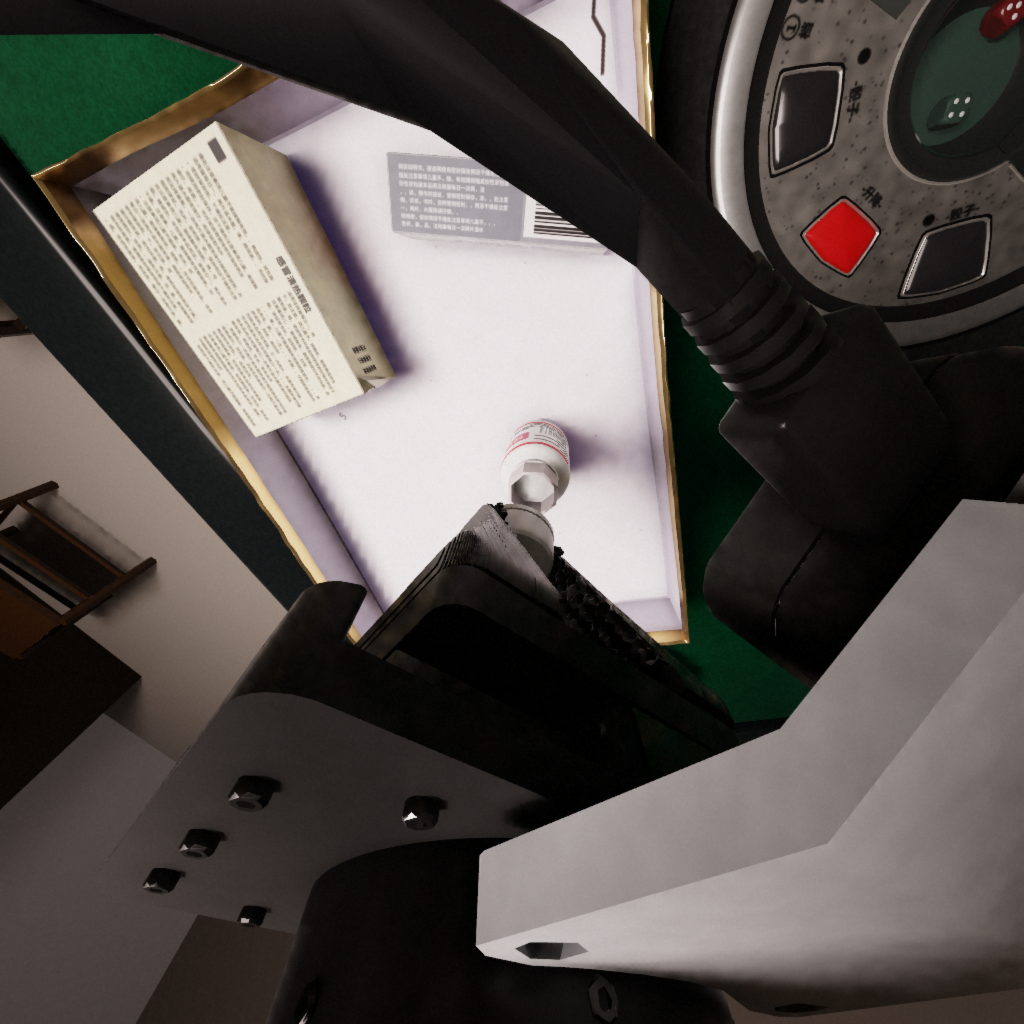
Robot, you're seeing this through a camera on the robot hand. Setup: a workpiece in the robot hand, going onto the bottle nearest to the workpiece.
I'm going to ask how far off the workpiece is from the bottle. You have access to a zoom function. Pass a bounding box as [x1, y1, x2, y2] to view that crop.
[410, 400, 600, 590]
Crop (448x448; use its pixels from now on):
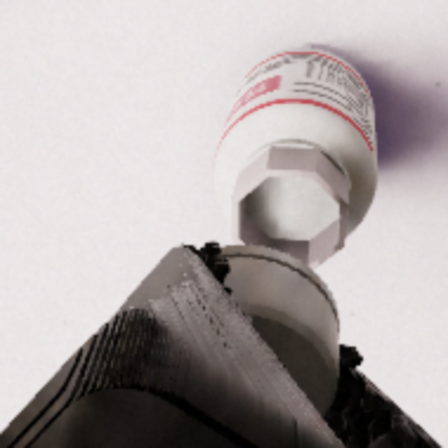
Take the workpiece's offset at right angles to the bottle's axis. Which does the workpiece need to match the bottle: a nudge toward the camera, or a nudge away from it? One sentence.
It needs a nudge away from the camera.
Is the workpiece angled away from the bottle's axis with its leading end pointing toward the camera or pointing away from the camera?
toward
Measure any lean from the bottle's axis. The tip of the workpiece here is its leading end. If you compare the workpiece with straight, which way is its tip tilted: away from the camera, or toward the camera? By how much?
Toward the camera, 5 degrees
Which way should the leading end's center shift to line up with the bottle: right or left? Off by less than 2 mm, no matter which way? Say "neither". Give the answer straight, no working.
right
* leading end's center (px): (246, 319)
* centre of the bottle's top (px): (288, 222)
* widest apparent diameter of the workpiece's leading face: 186 px
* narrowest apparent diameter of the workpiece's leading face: 143 px
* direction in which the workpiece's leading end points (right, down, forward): [0.08, -0.58, 0.81]
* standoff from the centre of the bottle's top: 38.0 mm
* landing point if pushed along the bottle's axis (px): (265, 210)
